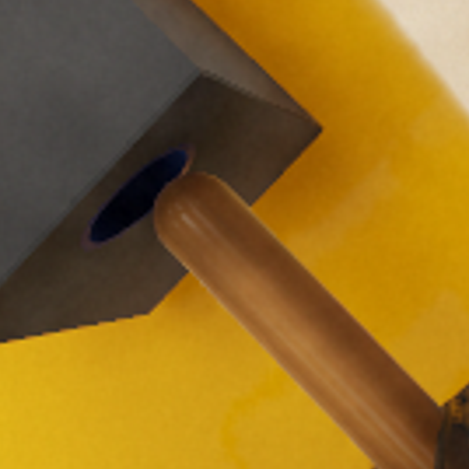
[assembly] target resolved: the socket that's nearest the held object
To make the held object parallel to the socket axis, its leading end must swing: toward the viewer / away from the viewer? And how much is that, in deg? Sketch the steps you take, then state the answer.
If it were straight, the held object would be seen about 78° from end-on
It's seen about 85° from end-on
Its rear end leans 85 - 78 = 7° away from the viewer, so its leading end points toward the viewer
Answer: Away, 7°

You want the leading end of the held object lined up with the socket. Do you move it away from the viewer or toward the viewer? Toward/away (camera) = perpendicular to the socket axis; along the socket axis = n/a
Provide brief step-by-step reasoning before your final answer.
Leading end at [166, 184], socket at [139, 197]
Gap along the axis ≈ 2.4 mm
Pushed straight in, it lands at [153, 170]
Its miss has a component of 9.3 px toward the viewer
Scale that way ≈ 1.83 px/mm
Offset = 9.3 / 1.83 = 5.1 mm
Answer: Away

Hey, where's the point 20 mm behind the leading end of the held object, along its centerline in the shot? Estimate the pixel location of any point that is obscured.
[283, 305]

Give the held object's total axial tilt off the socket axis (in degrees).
8°
